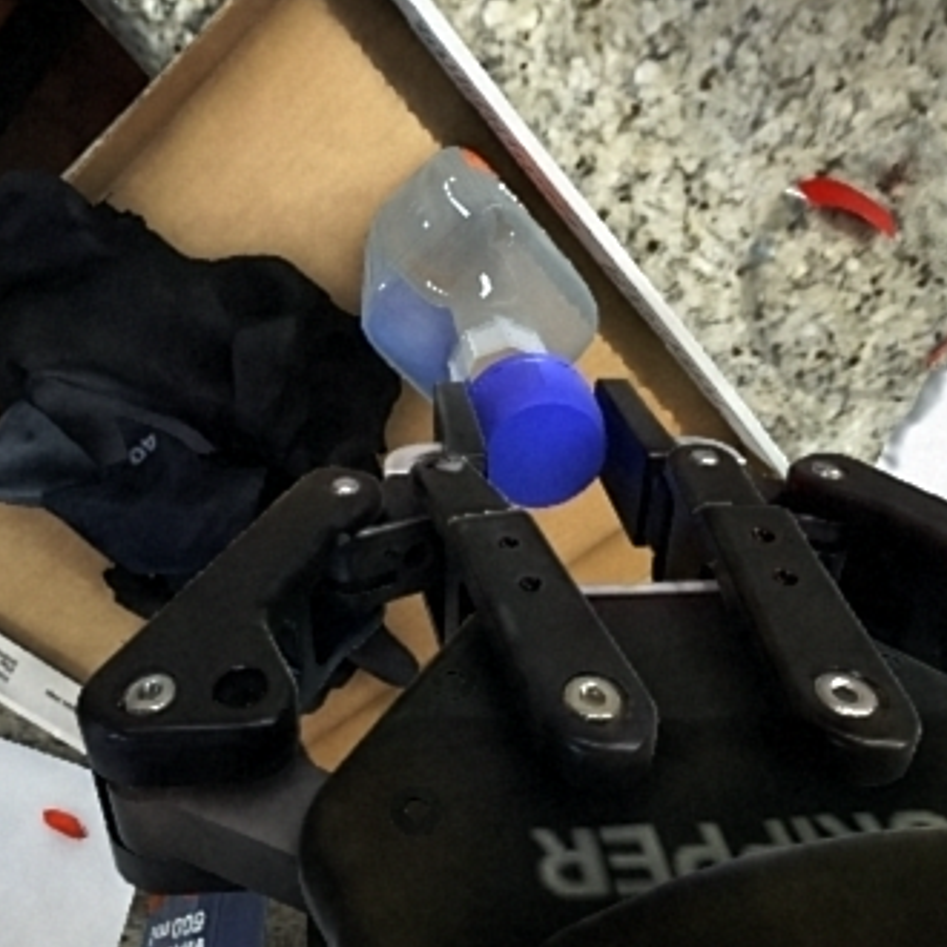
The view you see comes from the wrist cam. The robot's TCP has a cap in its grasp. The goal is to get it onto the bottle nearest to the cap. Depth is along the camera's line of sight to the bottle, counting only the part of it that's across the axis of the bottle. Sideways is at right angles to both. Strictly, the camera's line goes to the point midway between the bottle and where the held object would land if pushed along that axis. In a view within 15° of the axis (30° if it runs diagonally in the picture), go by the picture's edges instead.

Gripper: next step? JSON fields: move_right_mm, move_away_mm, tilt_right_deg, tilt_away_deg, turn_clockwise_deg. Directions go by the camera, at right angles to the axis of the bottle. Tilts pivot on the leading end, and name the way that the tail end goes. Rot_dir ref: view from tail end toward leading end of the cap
{"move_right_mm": -1.9, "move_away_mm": -2.5, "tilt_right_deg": -1, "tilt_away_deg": 1, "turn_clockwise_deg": 0}

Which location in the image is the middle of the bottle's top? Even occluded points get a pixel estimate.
(507, 389)

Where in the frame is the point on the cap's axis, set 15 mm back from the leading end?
(538, 442)

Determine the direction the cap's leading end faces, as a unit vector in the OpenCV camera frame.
[-0.04, -0.40, 0.91]

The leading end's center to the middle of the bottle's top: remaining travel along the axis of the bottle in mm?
11 mm

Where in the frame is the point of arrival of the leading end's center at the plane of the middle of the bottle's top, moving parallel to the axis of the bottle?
(517, 394)

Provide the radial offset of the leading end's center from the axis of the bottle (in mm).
3
